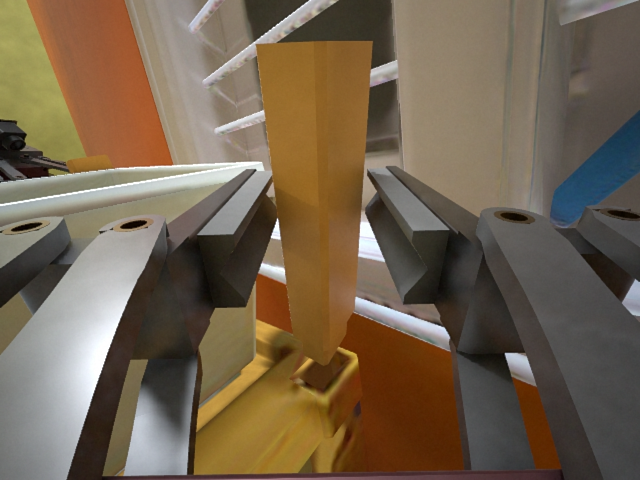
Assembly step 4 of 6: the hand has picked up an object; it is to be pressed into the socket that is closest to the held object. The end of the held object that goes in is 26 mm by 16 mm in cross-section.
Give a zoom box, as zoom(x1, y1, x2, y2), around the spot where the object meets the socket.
zoom(170, 150, 470, 450)
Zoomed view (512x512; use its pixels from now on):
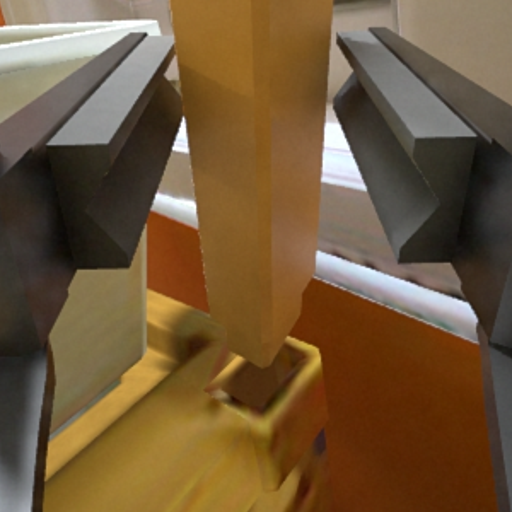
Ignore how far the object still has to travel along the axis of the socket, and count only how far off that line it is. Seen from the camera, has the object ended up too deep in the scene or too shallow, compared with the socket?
Too deep
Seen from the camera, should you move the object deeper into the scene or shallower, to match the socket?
Shallower
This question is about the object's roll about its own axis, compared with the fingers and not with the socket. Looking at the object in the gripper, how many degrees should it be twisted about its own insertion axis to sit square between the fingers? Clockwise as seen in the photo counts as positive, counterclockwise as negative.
-30.8°
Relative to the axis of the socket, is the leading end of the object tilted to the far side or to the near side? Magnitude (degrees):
far side, 18.0 degrees
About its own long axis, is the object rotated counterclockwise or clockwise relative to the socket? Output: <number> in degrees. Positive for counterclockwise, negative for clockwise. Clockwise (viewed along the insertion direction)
7.1
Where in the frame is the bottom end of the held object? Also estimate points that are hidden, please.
(265, 327)
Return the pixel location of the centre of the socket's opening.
(262, 370)
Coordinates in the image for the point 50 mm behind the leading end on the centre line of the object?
(262, 217)
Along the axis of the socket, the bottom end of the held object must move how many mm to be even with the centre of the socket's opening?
12.2 mm
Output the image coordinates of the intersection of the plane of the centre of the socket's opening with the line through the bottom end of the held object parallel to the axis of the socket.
(270, 357)
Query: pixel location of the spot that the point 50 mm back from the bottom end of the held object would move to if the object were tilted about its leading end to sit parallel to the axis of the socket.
(241, 191)
